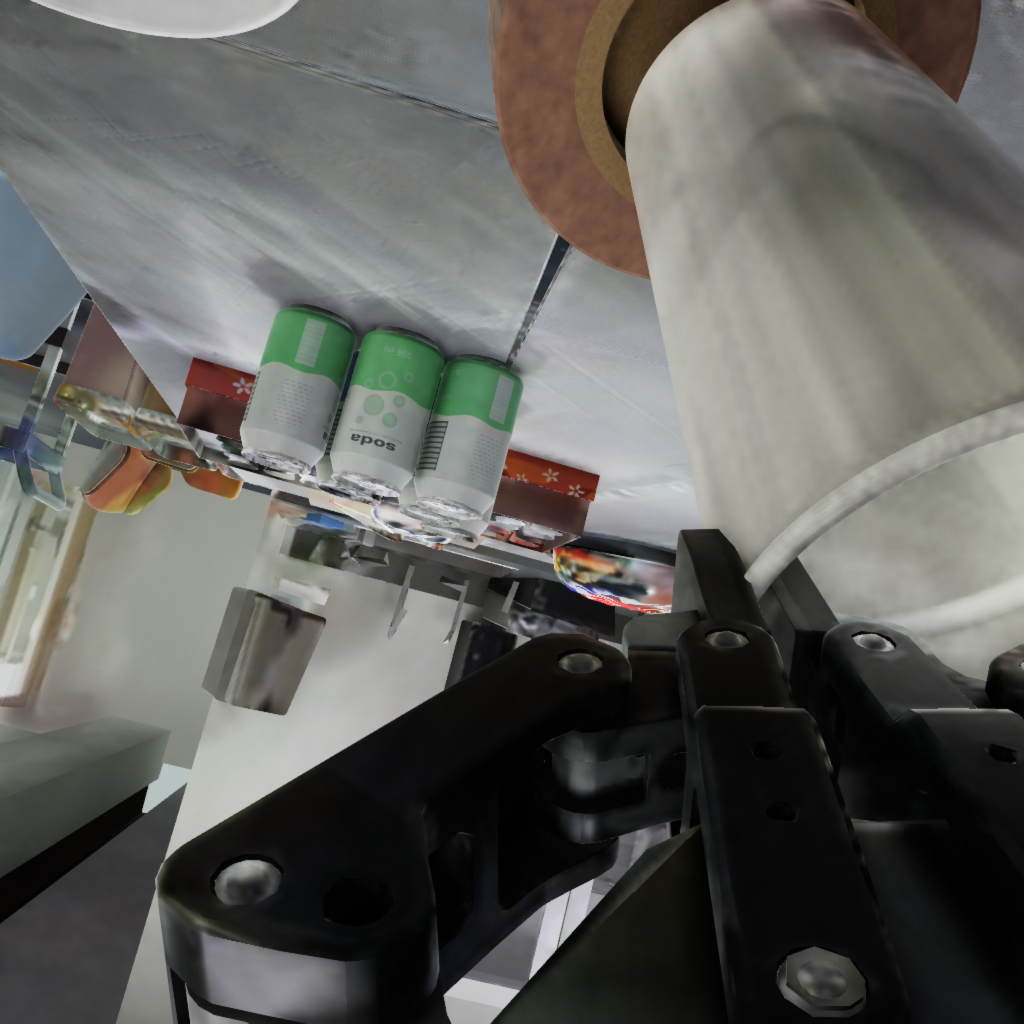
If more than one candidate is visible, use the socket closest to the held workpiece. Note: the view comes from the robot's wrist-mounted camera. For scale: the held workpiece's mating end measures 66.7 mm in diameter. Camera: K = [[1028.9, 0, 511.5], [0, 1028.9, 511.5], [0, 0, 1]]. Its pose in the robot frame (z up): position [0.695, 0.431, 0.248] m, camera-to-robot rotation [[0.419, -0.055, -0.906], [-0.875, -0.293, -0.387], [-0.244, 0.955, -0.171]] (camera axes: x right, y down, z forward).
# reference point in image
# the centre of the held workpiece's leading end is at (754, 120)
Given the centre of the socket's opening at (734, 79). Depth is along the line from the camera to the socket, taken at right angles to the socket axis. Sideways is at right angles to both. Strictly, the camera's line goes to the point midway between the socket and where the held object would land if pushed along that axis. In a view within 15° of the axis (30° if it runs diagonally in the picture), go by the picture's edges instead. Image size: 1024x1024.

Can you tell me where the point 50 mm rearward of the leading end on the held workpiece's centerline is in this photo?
(817, 239)
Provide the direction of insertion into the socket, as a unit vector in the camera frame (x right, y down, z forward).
[-0.06, -0.72, 0.69]
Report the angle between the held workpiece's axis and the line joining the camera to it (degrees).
35°
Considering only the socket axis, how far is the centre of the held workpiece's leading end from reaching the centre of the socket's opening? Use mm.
23.2 mm
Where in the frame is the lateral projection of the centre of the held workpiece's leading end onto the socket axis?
(754, 120)
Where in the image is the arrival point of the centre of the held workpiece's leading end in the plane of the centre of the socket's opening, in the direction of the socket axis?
(734, 80)
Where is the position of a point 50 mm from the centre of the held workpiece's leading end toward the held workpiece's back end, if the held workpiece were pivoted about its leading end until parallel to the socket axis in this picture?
(808, 227)
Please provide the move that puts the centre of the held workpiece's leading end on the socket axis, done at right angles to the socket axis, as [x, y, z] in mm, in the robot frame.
[0.1, 0.1, 0.0]
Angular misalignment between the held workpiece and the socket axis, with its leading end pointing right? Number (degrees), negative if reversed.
-1
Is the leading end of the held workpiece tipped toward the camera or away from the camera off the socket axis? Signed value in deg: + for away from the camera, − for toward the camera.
-5
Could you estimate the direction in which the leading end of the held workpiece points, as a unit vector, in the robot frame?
[-0.59, 0.08, -0.80]
